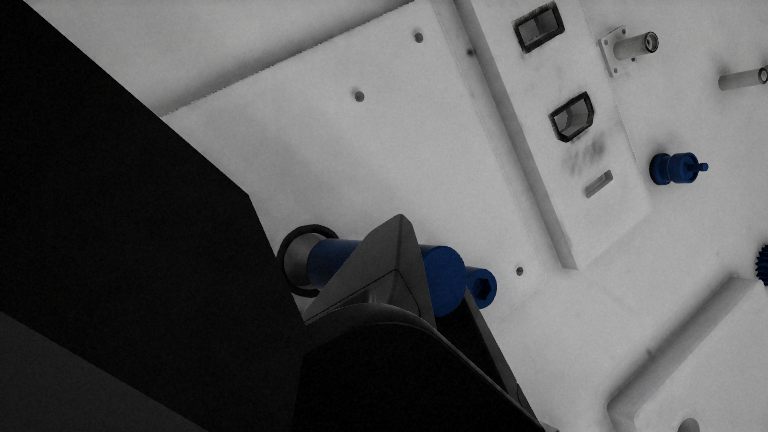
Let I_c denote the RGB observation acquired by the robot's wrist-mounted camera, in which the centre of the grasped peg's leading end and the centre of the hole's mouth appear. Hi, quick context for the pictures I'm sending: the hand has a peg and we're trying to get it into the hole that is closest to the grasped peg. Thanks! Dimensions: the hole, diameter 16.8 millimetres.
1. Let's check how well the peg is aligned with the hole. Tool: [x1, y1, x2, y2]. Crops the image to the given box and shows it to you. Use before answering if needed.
[230, 140, 480, 390]
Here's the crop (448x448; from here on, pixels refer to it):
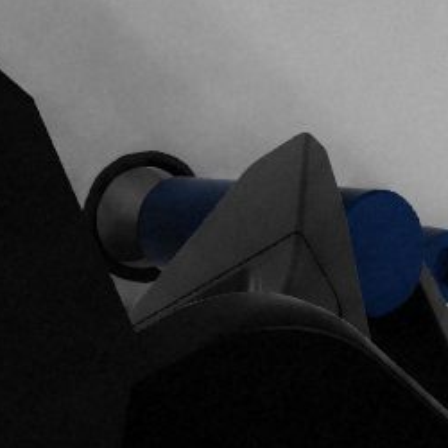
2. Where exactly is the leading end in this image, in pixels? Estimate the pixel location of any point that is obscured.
(178, 224)
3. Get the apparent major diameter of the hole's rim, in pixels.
103
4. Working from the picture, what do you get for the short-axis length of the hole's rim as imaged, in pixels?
94
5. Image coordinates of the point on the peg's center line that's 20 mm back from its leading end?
(247, 234)
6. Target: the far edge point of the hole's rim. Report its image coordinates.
(191, 229)
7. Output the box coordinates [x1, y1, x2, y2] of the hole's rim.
[97, 166, 192, 268]
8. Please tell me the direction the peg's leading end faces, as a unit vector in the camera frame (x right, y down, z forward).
[-0.59, 0.00, 0.81]
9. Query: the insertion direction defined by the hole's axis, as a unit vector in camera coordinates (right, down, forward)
[-0.48, -0.03, 0.88]
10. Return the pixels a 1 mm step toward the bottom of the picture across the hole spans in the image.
6.1
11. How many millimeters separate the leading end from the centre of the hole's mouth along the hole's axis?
4.9 mm
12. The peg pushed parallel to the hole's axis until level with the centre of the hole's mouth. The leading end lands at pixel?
(166, 221)
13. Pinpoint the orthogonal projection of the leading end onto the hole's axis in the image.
(156, 220)
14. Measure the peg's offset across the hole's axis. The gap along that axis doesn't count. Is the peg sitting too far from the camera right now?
Yes
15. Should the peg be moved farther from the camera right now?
No
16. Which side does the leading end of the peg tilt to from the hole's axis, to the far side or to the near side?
Near side
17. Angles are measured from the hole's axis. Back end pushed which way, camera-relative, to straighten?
Toward the camera.
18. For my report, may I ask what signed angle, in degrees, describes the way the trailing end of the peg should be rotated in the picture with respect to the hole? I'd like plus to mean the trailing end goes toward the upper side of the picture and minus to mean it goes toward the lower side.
-3°
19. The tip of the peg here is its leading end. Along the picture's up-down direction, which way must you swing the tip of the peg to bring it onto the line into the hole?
Upward
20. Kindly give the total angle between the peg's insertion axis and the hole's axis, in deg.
8
